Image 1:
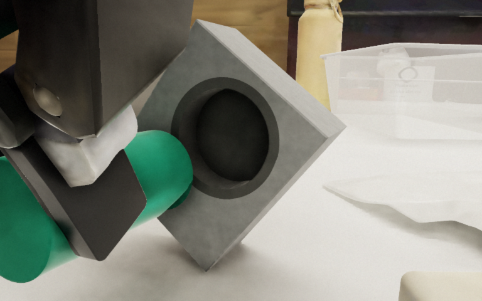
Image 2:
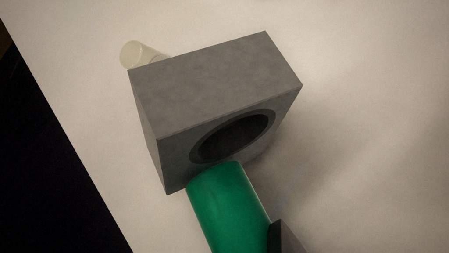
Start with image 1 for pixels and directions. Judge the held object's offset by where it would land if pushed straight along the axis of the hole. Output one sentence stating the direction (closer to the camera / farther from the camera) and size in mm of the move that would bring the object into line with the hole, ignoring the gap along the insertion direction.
Move it 27 mm closer to the camera.

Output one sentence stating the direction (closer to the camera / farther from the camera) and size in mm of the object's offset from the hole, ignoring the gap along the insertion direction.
The object is 27 mm farther from the camera.

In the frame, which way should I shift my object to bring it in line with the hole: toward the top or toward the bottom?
top

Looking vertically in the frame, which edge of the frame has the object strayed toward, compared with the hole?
The bottom edge

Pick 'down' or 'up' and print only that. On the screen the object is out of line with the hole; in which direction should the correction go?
up
